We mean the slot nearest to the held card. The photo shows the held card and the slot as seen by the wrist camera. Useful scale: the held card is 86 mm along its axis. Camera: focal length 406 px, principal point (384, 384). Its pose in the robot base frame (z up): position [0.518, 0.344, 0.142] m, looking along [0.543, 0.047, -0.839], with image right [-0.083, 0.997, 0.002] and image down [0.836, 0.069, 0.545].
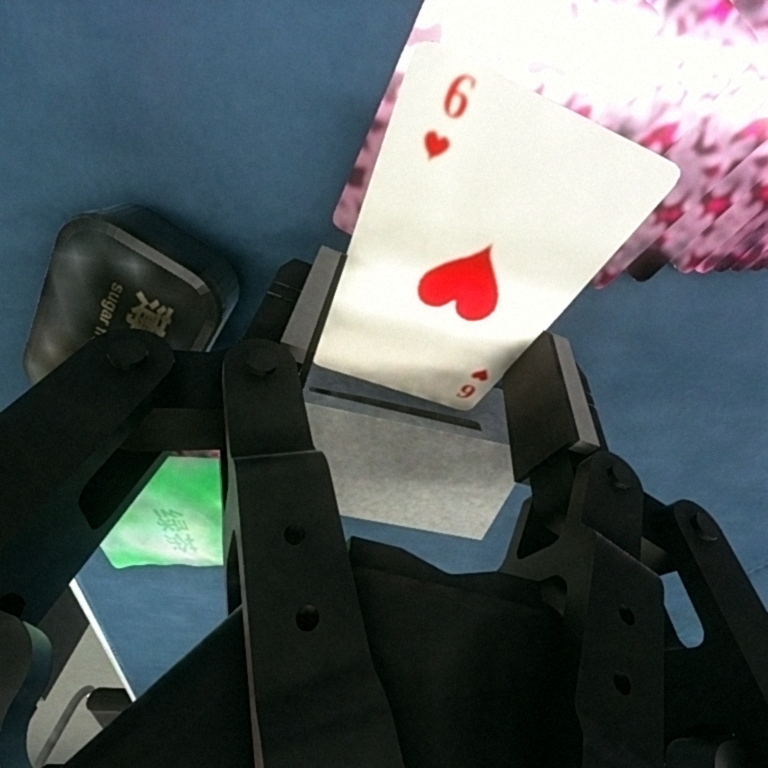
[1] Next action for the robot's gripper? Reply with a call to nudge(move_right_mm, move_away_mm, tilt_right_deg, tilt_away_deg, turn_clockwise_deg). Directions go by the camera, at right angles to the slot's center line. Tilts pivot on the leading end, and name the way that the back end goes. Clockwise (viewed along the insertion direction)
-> nudge(3.3, -0.2, -9, 15, 0)

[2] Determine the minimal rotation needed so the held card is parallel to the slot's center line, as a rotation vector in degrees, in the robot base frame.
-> [-3, -16, 6]

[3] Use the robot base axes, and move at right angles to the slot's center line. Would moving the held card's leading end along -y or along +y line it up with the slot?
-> +y

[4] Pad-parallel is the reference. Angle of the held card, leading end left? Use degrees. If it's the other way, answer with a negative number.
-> 0

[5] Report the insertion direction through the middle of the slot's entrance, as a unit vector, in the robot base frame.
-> [0.99, -0.16, 0.00]

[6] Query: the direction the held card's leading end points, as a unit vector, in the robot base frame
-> [0.92, -0.26, -0.28]
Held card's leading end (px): (392, 388)
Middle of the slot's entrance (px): (396, 407)
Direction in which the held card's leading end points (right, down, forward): [-0.34, 0.60, 0.73]
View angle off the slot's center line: 56 deg
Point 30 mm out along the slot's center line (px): (422, 329)
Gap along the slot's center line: 0.0065 m
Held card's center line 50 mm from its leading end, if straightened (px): (440, 239)
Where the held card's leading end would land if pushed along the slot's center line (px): (387, 403)
